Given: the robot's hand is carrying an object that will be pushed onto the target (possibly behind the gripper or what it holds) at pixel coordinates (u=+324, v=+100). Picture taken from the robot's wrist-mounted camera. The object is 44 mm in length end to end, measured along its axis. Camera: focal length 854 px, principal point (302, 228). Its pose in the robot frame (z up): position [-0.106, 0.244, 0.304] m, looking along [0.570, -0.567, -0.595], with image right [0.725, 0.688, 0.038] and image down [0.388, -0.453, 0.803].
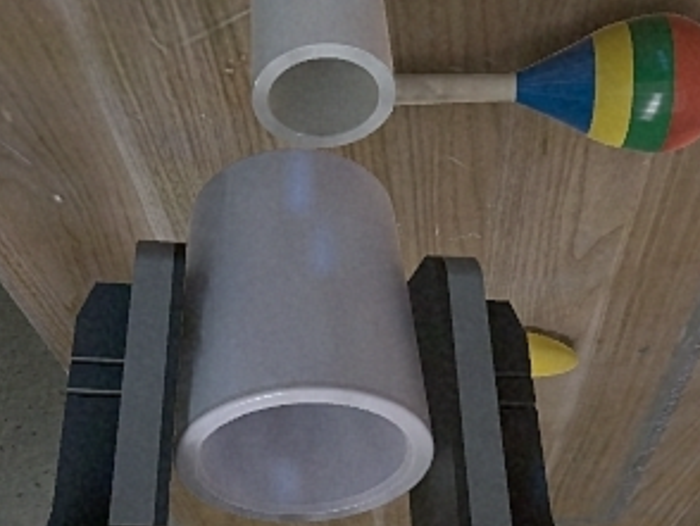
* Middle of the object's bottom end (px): (292, 225)
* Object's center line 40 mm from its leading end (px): (303, 438)
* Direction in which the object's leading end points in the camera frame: [-0.05, -0.71, 0.70]
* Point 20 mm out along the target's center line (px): (330, 183)
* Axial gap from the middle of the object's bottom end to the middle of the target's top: 28.0 mm
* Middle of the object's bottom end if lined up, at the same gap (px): (333, 221)
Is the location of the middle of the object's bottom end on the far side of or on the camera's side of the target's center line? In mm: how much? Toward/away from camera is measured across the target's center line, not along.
Far side, 0.4 mm
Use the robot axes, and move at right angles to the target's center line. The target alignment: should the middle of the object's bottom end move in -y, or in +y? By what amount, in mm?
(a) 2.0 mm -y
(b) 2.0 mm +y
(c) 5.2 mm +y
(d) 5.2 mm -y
c
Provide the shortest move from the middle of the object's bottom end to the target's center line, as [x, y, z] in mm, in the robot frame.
[4.5, 5.2, 0.0]
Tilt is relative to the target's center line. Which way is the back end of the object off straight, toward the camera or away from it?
Toward the camera, by 8°.
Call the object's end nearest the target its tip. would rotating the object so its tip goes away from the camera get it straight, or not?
no
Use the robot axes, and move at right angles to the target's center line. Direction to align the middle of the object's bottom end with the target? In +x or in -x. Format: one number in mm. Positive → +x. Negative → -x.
4.5
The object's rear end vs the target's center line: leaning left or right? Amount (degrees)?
Right, 1 degree
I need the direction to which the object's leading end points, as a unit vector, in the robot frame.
[0.09, -0.11, -0.99]
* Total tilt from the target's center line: 8 degrees
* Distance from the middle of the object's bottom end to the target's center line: 6.9 mm
